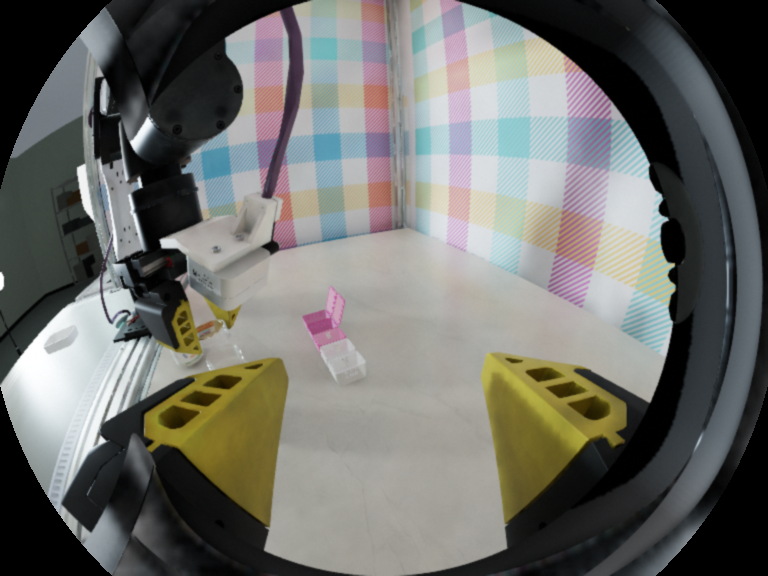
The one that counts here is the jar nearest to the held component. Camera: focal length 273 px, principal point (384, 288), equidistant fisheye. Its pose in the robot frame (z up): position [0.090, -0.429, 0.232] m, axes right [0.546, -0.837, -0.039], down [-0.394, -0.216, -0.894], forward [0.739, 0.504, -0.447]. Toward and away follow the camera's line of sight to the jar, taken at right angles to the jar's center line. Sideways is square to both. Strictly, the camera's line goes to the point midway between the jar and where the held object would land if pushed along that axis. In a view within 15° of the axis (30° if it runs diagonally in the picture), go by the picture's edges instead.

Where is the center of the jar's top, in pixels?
(222, 353)

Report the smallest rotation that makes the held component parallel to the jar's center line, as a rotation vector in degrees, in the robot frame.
[5, 1, 0]

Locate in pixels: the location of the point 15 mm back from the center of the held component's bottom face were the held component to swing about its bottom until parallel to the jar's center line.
(207, 329)

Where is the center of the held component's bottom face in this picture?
(212, 342)

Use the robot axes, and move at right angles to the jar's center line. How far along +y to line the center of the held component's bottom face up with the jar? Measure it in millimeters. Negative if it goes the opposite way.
-18.5

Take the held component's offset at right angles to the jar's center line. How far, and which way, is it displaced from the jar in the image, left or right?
4.2 mm left

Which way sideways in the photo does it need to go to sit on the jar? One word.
right

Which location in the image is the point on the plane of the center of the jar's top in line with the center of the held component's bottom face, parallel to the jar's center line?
(214, 346)

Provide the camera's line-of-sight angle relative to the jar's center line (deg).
57 degrees

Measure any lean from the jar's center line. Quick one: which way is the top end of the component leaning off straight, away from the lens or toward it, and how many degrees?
Away from the lens, 5°

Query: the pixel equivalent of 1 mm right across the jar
1.0

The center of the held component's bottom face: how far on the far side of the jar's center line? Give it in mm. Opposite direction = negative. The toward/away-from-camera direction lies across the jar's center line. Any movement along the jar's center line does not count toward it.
18.1

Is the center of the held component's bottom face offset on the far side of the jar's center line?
yes

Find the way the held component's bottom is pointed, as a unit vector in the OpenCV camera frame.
[0.13, 0.90, 0.42]

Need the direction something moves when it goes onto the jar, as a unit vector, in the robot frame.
[0.00, 0.00, -1.00]

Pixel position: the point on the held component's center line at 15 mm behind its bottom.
(206, 329)

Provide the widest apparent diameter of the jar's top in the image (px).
35 px

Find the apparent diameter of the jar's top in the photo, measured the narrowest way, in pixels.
20 px

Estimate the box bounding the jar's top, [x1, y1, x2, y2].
[205, 342, 238, 366]

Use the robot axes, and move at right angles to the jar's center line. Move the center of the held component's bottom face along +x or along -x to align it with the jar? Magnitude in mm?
-x, 0.1 mm

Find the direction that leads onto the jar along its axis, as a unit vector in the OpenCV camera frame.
[0.04, 0.89, 0.45]

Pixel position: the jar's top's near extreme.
(226, 363)

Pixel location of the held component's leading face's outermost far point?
(209, 335)

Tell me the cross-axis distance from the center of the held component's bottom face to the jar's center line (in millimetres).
18.5 mm
